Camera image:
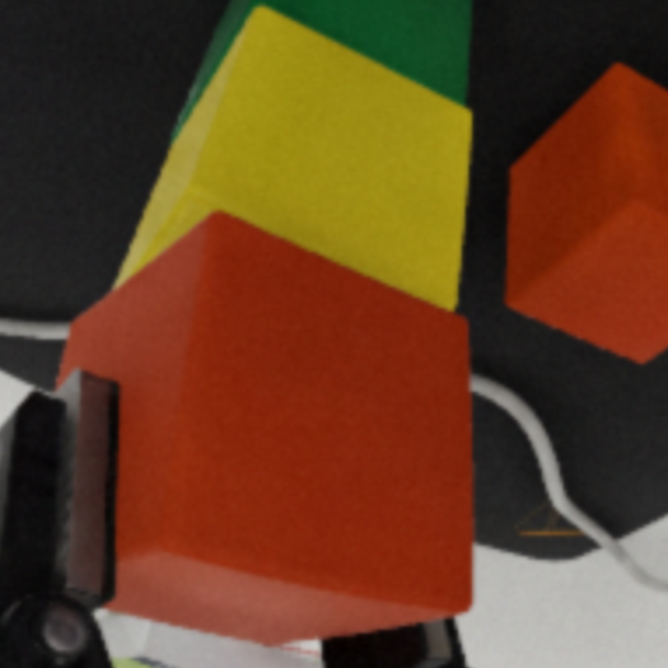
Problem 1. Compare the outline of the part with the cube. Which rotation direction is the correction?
Counterclockwise

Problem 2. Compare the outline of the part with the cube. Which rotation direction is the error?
Clockwise

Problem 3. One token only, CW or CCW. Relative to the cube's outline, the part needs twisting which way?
CCW

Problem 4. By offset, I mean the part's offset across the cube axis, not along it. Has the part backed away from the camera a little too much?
No

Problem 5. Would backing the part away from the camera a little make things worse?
No

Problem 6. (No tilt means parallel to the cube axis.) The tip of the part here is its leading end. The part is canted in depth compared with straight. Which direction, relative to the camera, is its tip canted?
Toward the camera

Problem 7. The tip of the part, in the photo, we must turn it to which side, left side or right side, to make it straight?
right
